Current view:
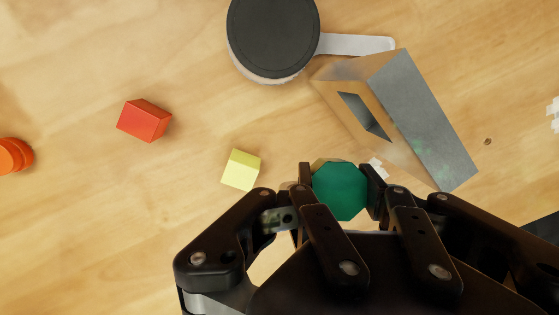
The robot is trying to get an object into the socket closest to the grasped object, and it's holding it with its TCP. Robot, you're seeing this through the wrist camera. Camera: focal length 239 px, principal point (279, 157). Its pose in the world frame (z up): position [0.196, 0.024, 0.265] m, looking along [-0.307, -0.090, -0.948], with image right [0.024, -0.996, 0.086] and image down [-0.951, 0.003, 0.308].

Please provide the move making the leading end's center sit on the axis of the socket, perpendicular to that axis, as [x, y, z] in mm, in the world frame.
[14.8, 13.5, -13.8]
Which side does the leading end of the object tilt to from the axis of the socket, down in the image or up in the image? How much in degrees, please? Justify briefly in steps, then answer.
Leading end at (352, 167)
30 mm back along its center line: (321, 197)
If it were straight, that would be at (319, 194)
The difference has a component of 3.2 px down in the image
At about 1.45 px/mm, that's 3.2 / 1.45 = 2.2 mm
Its tail end leans asin(2.2 / 30) = 4° that way, so its leading end points up in the image
Answer: Up, 4°
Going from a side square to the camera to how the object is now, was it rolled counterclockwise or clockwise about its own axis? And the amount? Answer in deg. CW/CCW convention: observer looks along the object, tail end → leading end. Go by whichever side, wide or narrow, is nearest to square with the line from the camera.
Clockwise, 15°
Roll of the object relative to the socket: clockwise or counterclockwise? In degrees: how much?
Counterclockwise, 16°
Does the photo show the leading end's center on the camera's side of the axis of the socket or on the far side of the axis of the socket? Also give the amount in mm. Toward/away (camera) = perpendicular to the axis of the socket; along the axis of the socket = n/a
Unclear from this view: probably between 14.0 mm to the camera's side and 2.0 mm to the camera's side. A closer look or another angle would help.
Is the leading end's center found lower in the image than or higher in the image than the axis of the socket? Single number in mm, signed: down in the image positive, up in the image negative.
24.1
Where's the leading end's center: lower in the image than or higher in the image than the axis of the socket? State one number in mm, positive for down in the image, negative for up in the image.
24.1
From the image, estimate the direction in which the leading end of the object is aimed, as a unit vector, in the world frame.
[0.70, -0.71, -0.09]
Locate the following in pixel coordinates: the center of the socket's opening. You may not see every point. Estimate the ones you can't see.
(362, 115)
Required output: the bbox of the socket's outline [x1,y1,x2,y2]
[336, 90, 393, 143]
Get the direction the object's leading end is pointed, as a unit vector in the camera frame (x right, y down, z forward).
[0.72, -0.70, -0.07]
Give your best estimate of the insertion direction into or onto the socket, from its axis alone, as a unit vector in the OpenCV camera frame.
[0.75, -0.64, -0.14]
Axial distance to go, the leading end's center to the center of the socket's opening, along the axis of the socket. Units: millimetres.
29.4 mm
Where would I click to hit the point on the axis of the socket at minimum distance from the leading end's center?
(329, 142)
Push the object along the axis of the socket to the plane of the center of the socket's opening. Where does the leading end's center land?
(387, 140)
